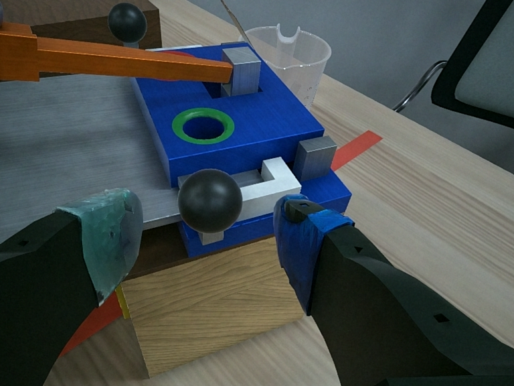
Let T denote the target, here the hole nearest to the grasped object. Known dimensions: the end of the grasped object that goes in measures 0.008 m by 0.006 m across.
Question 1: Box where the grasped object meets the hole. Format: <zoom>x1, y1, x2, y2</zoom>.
<zoom>170, 10, 280, 120</zoom>
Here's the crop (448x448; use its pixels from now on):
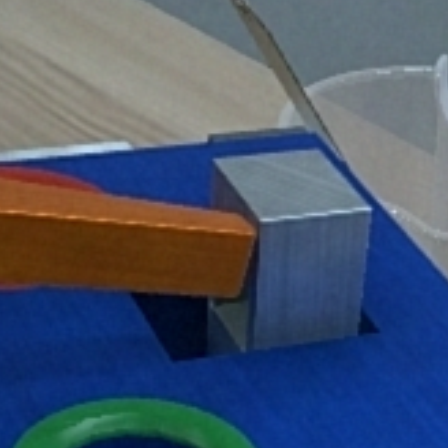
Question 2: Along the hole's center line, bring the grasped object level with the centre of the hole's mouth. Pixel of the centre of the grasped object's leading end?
(256, 255)
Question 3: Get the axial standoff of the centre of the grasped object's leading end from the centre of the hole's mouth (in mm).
1.8 mm
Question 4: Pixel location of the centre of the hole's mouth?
(233, 283)
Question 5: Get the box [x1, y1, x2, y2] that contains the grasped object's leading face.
[223, 213, 261, 299]
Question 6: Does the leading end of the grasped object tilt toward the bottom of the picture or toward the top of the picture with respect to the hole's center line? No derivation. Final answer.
Down
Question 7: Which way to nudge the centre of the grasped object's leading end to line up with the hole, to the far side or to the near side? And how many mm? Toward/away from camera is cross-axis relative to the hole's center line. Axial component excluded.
Far side, 9.5 mm
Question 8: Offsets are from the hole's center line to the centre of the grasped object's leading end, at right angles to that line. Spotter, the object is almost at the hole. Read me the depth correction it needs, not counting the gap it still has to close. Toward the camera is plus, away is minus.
-9.5 mm
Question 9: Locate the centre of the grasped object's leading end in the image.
(241, 256)
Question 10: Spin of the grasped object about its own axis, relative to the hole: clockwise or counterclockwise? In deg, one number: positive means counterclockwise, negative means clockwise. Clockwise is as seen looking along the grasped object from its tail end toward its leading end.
1.3
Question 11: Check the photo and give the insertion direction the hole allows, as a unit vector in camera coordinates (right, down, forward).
[0.91, -0.22, 0.34]
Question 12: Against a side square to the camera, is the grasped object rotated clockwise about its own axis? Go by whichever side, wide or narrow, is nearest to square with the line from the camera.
Yes
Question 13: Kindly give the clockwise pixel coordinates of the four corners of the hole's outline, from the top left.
(220, 220), (249, 259), (245, 346), (217, 305)
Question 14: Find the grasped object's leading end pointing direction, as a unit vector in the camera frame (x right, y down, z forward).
[0.82, -0.11, 0.56]
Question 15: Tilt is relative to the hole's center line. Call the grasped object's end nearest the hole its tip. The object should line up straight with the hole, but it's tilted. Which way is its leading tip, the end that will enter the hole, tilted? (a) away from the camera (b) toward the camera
a
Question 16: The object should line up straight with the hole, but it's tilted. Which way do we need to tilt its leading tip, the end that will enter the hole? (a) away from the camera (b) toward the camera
b
